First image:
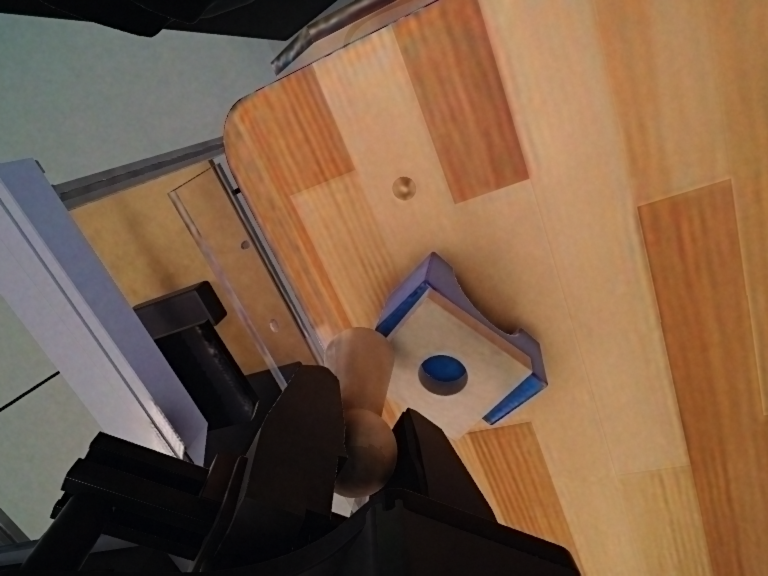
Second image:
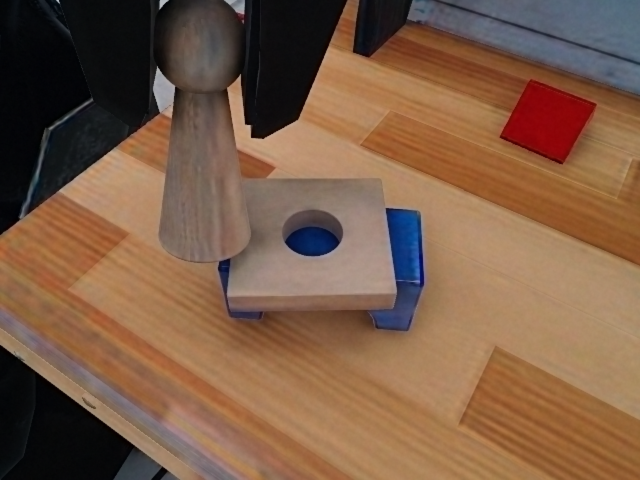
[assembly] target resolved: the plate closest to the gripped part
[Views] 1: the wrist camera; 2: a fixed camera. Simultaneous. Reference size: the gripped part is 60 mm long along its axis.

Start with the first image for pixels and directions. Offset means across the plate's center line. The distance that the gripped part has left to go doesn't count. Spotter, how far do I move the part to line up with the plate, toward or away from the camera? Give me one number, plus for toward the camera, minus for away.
-3.6 mm
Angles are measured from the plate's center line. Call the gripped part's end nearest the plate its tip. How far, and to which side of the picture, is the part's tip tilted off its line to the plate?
10° to the left
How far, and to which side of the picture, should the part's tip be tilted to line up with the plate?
10° to the right
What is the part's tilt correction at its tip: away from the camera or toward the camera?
The tip needs 11° toward the camera.
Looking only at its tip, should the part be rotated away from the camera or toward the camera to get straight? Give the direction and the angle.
Toward the camera, 11°
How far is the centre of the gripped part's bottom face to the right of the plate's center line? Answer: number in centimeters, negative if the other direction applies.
-2.92
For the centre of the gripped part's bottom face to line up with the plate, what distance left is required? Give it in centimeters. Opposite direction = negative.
-2.92
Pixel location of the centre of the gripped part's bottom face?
(359, 358)
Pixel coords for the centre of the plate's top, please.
(442, 375)
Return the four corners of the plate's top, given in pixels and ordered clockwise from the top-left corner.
(426, 297), (534, 372), (455, 443), (357, 378)
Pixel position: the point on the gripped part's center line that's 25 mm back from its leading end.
(357, 396)
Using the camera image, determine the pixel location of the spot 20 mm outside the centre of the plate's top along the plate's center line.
(437, 413)
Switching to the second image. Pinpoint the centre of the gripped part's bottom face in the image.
(205, 235)
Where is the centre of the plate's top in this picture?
(311, 231)
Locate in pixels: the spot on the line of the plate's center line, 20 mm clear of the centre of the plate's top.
(311, 182)
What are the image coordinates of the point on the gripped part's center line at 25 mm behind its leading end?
(203, 151)
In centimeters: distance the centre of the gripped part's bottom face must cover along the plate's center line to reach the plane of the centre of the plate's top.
0.80 cm
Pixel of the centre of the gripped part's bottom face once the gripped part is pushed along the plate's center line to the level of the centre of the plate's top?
(209, 253)
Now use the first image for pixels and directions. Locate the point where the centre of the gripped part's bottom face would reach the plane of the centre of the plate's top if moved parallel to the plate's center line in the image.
(364, 345)
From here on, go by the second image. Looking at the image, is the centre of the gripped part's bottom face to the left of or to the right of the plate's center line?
left
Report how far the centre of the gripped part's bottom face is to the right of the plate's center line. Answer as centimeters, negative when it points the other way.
-2.91
